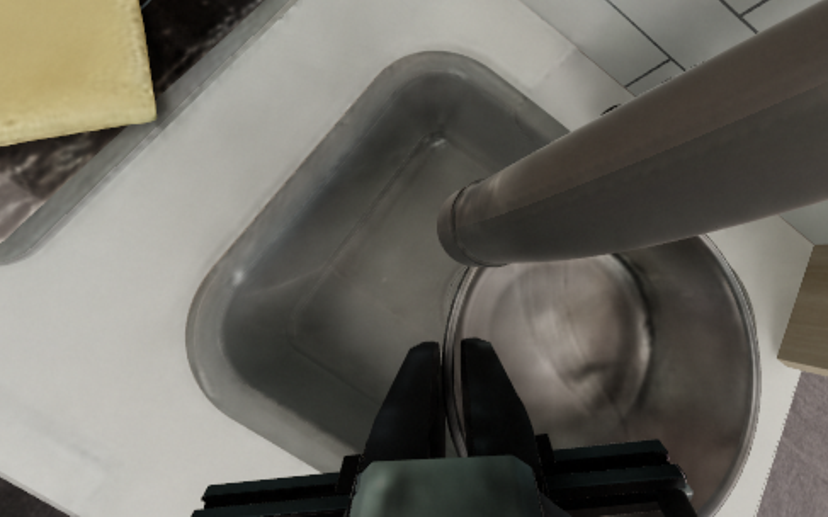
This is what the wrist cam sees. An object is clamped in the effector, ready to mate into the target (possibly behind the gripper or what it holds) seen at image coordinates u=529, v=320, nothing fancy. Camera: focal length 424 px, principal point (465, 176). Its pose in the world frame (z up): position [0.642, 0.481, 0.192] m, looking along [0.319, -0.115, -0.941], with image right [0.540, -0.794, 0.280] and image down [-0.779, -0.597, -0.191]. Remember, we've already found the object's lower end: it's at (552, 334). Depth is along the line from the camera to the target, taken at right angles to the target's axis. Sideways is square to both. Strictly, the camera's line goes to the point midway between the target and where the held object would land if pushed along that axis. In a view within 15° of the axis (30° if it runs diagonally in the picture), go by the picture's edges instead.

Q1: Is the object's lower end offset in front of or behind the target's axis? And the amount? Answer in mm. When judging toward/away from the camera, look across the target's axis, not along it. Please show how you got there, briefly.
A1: Leading end at (552, 334), target at (529, 320)
Gap along the axis ≈ 5.9 mm
Pushed straight in, it lands at (546, 332)
Its miss has a component of 19.4 px away from the viewer
Scale that way ≈ 2.02 px/mm
Offset = 19.4 / 2.02 = 9.6 mm
So: behind, 9.6 mm

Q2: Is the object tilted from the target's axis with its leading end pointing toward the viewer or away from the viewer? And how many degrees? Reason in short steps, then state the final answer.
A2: Leading end at (552, 334)
50 mm back along its center line: (614, 359)
If it were straight, that would be at (623, 358)
The difference has a component of 7.9 px toward the viewer
At about 2.65 px/mm, that's 7.9 / 2.65 = 3.0 mm
Its tail end leans asin(3.0 / 50) = 3° that way, so its leading end points away from the viewer
So: away, 3°

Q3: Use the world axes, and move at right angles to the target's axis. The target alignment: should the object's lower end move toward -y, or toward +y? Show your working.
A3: Move toward the bottom of the picture ≈ -2.7 mm, along [-0.96, -0.28, 0.00]
Move away from the viewer ≈ -9.6 mm, along [0.28, -0.96, 0.00]
y: -2.7 × -0.28 + -9.6 × -0.96 = 10.0 mm
So: +y

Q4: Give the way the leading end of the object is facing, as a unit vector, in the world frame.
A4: [0.04, -0.05, -1.00]

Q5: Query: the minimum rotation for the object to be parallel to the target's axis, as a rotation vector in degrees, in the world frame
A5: [3, 2, 0]

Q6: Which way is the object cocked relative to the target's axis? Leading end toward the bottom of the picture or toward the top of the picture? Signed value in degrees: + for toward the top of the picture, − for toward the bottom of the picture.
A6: 1

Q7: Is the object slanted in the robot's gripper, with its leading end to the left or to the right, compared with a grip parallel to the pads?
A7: left
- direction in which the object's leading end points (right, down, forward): [-0.22, 0.19, 0.96]
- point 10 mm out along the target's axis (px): (539, 323)
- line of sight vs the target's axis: 25°
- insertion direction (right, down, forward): [-0.28, 0.19, 0.94]
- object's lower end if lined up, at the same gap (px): (535, 322)
